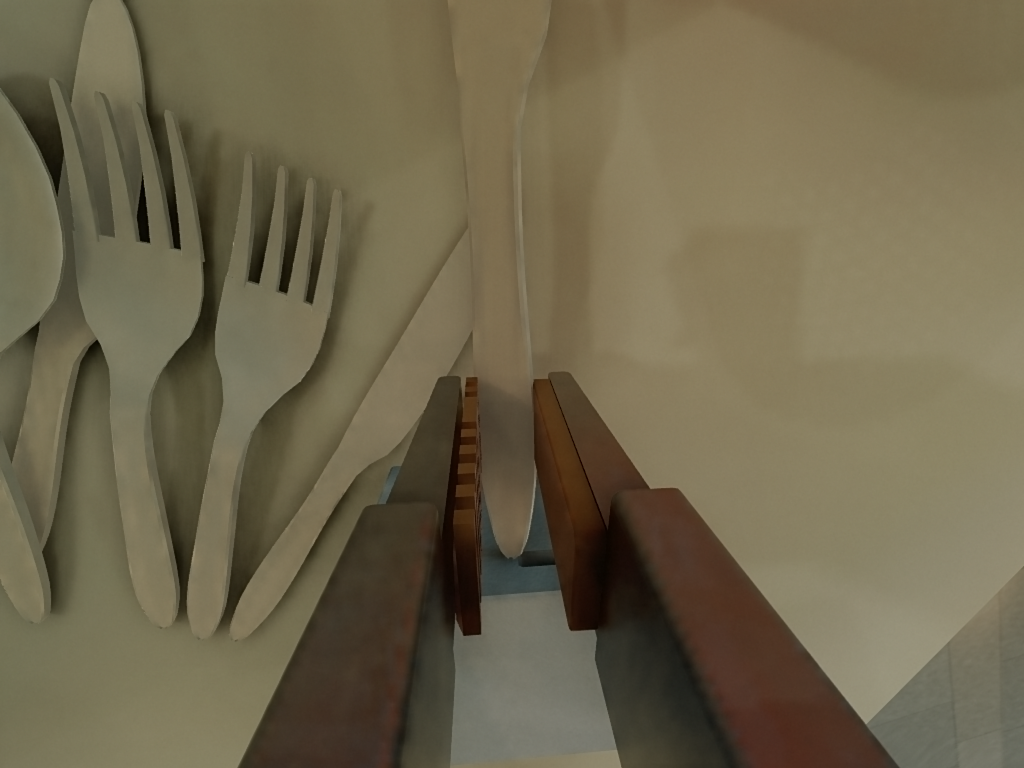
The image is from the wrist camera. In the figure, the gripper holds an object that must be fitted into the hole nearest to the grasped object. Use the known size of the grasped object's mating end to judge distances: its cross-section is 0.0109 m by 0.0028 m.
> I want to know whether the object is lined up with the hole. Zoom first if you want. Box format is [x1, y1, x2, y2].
[420, 380, 670, 630]
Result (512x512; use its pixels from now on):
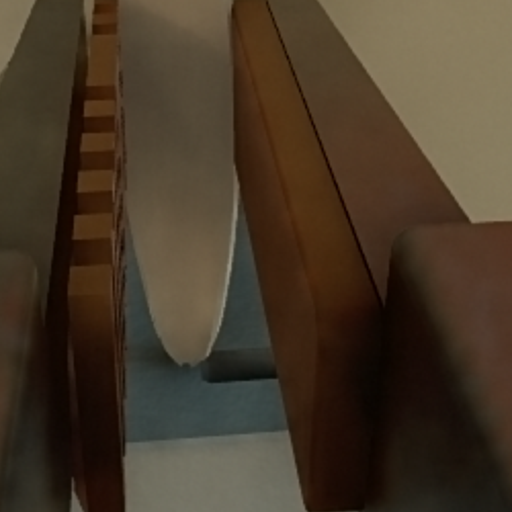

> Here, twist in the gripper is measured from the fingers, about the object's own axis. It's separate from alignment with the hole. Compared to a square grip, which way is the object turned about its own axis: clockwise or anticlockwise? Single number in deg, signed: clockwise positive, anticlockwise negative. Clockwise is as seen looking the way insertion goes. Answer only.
+19

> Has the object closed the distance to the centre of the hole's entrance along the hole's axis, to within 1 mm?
Yes
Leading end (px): (189, 357)
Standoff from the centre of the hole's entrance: 0.6 mm

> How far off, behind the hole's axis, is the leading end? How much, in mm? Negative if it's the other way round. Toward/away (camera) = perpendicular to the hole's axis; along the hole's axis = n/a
+0.3
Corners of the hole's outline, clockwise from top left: (199, 351), (319, 343), (328, 374), (202, 384)
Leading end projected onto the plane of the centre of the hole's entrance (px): (189, 361)
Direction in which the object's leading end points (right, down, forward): [0.04, 0.94, 0.34]

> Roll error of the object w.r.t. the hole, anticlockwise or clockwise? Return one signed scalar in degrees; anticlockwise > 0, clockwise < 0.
-19

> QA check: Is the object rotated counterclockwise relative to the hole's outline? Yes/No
No
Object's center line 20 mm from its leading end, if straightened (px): (182, 185)
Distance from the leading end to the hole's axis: 7.3 mm
